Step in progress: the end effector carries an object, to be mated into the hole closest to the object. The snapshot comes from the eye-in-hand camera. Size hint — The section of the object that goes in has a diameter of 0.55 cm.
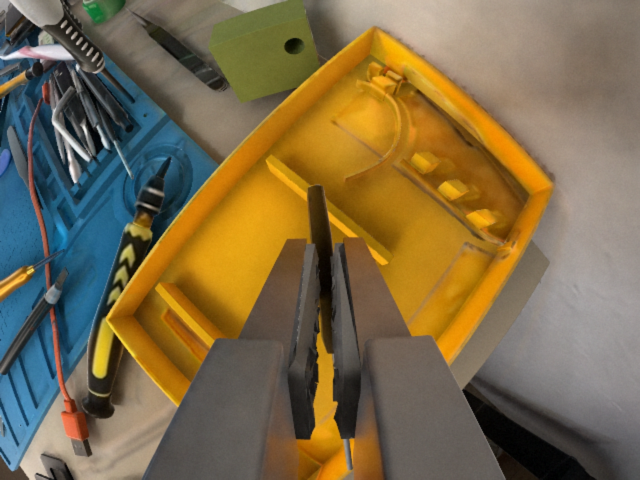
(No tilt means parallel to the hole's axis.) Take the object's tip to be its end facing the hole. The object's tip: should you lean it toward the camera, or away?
away

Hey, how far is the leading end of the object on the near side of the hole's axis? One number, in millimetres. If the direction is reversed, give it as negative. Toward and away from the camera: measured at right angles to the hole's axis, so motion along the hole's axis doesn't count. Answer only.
2

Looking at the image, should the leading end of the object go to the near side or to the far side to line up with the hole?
Far side

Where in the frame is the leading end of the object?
(314, 187)

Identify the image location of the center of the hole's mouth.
(294, 46)

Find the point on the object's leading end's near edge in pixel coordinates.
(314, 184)

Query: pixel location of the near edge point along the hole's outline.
(293, 38)

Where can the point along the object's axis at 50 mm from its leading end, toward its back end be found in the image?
(338, 380)

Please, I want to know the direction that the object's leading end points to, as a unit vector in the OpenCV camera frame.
[-0.12, -0.98, 0.17]

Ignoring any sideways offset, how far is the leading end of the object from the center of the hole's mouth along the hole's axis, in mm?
71 mm

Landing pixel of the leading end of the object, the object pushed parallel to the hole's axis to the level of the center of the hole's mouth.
(294, 42)

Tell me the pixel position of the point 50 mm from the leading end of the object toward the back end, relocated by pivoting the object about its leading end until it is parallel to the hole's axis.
(342, 388)
